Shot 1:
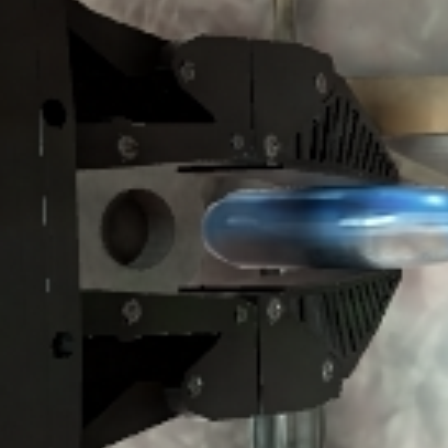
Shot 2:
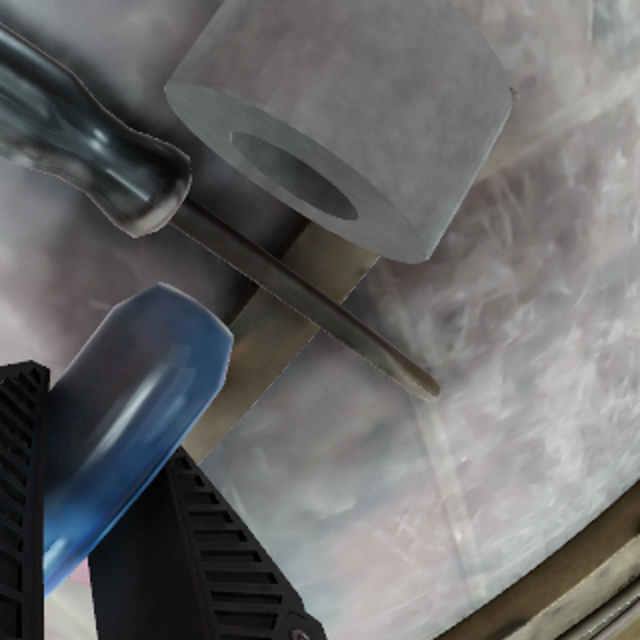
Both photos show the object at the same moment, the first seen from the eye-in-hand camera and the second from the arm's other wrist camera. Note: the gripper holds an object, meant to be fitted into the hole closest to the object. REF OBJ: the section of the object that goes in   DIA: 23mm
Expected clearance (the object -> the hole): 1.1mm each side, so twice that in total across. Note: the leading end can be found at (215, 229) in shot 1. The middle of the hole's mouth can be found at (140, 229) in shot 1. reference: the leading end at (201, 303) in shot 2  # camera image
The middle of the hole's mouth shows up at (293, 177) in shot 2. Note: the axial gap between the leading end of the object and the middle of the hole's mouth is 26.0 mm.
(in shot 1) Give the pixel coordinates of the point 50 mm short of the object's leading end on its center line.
(371, 228)
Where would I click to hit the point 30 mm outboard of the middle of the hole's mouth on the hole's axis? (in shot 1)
(217, 229)
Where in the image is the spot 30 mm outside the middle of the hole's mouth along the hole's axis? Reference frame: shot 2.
(193, 328)
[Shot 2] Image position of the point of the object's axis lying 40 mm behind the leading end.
(70, 472)
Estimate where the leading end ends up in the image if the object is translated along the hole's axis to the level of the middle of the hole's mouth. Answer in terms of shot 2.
(285, 176)
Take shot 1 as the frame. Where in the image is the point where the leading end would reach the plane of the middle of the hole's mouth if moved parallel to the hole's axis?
(148, 229)
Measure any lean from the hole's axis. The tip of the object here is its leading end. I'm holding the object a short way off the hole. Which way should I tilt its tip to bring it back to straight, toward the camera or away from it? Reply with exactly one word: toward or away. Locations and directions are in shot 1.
away
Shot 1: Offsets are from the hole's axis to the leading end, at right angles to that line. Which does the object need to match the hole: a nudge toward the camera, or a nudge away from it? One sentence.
It needs a nudge toward the camera.
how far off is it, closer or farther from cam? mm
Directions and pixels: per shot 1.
farther, 3 mm
